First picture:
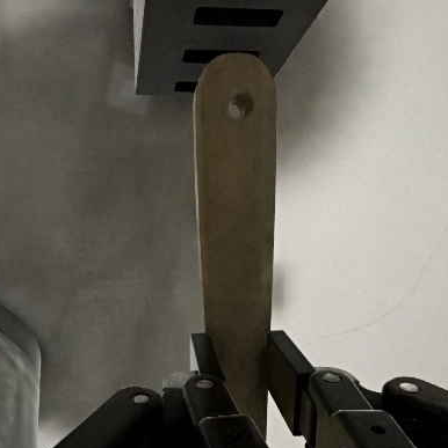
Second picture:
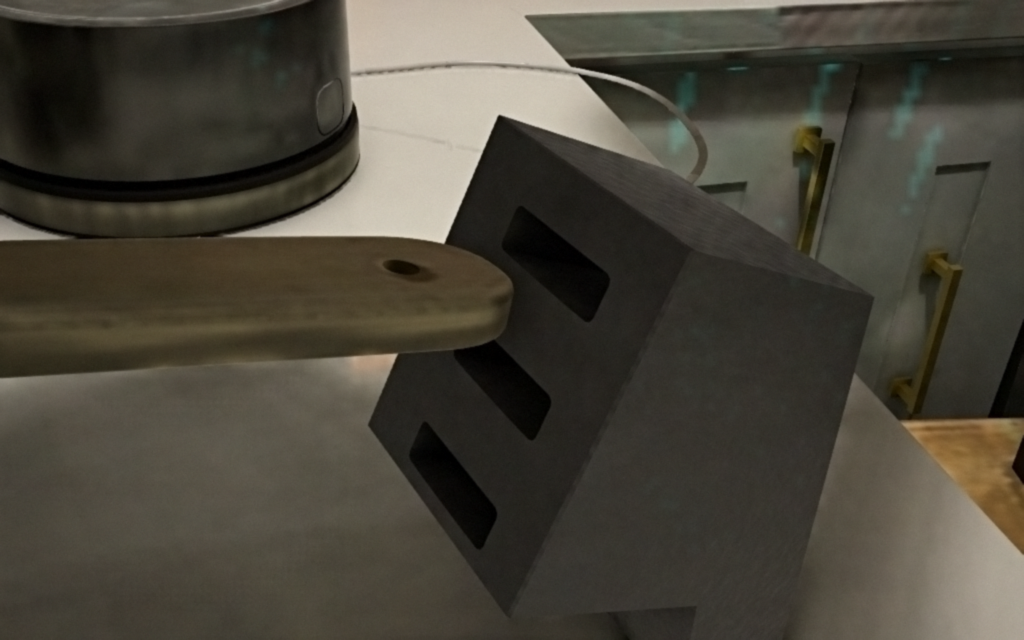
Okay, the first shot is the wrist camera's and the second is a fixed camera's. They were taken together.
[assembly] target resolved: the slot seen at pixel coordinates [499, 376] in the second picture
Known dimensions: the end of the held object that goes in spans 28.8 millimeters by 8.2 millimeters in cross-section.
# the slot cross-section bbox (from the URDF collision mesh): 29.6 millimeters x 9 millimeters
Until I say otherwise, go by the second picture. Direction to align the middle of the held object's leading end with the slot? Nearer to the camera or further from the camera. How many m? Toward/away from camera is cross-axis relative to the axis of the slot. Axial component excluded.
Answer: further, 0.007 m
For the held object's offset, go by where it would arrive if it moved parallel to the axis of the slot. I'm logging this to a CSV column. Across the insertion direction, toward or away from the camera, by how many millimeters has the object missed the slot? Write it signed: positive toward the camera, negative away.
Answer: 7
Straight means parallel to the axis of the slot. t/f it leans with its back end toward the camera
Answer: false
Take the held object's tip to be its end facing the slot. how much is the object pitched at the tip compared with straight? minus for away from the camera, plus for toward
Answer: +3°
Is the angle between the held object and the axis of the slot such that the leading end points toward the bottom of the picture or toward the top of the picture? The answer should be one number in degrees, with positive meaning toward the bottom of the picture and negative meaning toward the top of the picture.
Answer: -11
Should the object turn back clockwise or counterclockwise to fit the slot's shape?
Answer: clockwise
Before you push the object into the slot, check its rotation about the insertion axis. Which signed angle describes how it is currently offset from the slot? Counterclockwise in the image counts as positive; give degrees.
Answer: +4°
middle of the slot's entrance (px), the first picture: [220, 57]
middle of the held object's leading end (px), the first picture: [234, 55]
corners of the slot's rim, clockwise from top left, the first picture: [185, 49], [261, 51], [254, 64], [181, 62]
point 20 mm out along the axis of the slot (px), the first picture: [222, 106]
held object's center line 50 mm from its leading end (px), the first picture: [235, 200]
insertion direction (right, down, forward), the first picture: [-0.03, -1.00, 0.07]
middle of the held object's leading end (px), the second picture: [494, 287]
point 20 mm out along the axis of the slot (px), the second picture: [406, 365]
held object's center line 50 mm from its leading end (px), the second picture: [199, 300]
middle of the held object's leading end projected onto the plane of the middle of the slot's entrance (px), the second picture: [537, 295]
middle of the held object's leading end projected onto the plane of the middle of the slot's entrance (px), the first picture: [233, 29]
